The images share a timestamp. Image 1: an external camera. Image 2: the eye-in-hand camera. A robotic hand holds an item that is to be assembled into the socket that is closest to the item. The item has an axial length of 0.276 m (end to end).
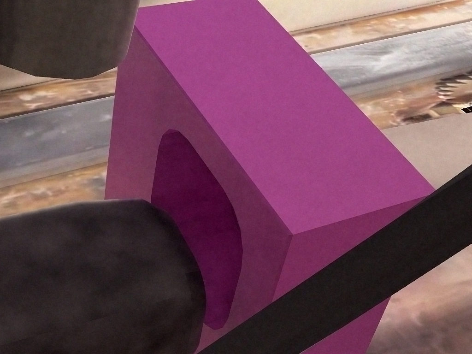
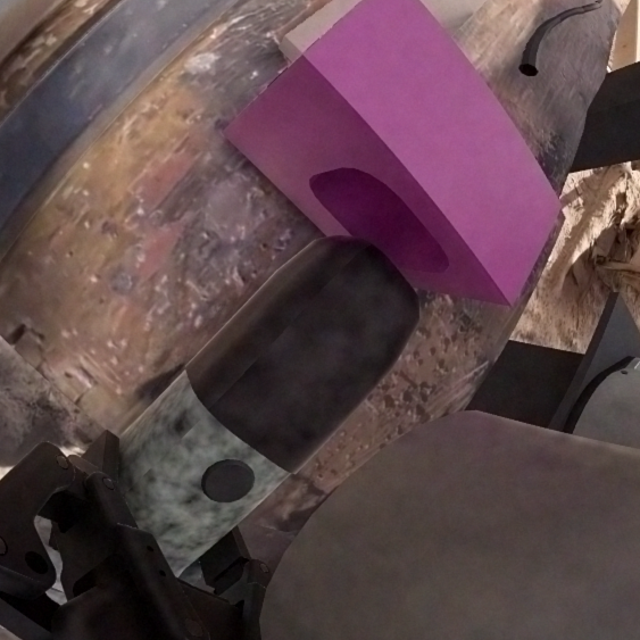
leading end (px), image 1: [177, 280]
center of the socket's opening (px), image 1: [192, 230]
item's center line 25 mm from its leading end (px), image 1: [106, 299]
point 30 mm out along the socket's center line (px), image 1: [112, 251]
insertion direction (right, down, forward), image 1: [0.86, -0.21, 0.46]
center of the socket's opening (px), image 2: [375, 223]
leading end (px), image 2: [374, 269]
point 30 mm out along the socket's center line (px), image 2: [333, 279]
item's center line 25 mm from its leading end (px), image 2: [337, 312]
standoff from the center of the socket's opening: 13 mm
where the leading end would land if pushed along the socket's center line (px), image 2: [391, 247]
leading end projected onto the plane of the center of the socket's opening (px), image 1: [210, 270]

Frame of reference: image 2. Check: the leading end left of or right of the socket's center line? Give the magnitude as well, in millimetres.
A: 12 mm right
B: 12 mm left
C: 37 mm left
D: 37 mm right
A

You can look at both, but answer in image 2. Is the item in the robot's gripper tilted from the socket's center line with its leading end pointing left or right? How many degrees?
3.6° right

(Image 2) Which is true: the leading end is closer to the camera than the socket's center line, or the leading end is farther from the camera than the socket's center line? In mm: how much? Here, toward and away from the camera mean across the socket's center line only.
11 mm farther

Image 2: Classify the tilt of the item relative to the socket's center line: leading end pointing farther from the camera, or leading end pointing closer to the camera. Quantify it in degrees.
0.3° farther
